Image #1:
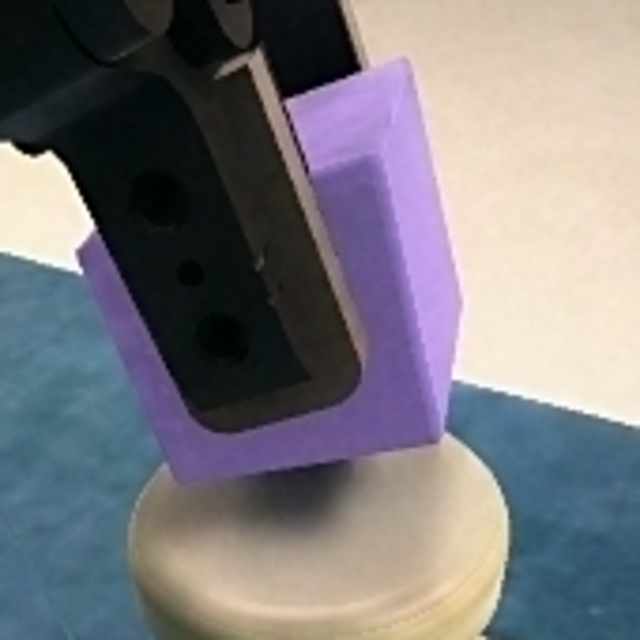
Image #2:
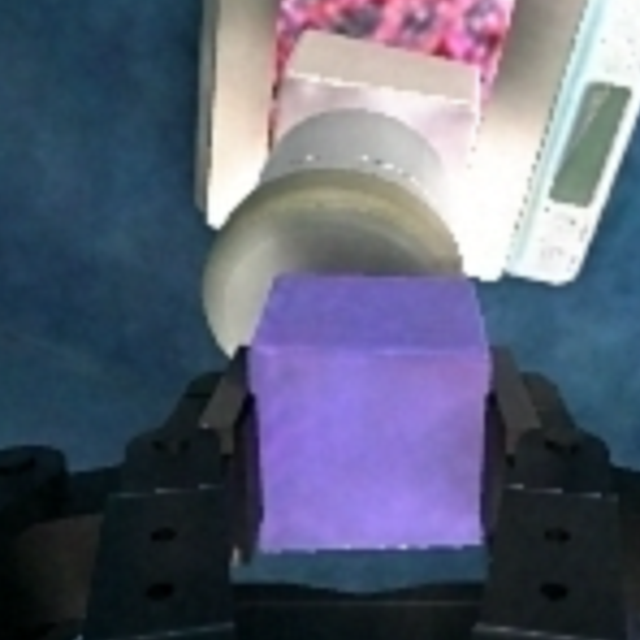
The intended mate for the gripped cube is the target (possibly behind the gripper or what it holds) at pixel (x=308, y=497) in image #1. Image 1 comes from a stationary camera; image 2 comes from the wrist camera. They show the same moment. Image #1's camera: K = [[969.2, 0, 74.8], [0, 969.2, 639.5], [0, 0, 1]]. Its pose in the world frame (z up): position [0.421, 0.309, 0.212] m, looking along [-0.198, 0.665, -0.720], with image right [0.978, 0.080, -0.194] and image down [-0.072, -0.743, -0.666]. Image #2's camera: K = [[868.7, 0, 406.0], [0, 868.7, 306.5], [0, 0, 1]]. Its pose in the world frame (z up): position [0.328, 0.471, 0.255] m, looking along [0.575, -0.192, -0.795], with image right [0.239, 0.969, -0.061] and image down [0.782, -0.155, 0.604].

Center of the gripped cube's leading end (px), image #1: (322, 395)
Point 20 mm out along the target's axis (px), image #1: (305, 379)
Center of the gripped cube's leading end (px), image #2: (374, 358)
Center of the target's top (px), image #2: (330, 321)
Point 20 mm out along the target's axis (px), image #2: (316, 387)
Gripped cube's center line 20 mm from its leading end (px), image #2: (373, 409)
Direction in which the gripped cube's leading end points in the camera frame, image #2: [-0.02, -0.38, 0.92]
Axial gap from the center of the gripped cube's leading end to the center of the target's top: 10.5 mm
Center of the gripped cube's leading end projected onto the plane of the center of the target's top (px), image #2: (379, 325)
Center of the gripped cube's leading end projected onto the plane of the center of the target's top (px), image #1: (323, 454)
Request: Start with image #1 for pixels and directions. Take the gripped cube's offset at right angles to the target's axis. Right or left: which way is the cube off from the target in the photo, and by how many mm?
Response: Right, 2.2 mm
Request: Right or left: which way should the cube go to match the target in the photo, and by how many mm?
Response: Left, 2.2 mm
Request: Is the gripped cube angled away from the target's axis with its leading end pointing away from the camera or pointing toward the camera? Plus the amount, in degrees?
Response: Toward, 7°
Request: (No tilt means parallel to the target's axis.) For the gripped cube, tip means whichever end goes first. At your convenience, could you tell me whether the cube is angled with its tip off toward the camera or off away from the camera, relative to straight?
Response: Toward
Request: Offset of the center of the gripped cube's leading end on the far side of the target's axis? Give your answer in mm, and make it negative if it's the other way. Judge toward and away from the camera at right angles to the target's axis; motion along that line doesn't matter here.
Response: 9.8
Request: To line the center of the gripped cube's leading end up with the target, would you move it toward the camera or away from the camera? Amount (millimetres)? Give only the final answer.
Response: Toward, 9.8 mm
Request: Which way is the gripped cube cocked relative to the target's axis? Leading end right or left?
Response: Right
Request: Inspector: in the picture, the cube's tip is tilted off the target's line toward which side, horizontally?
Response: Right
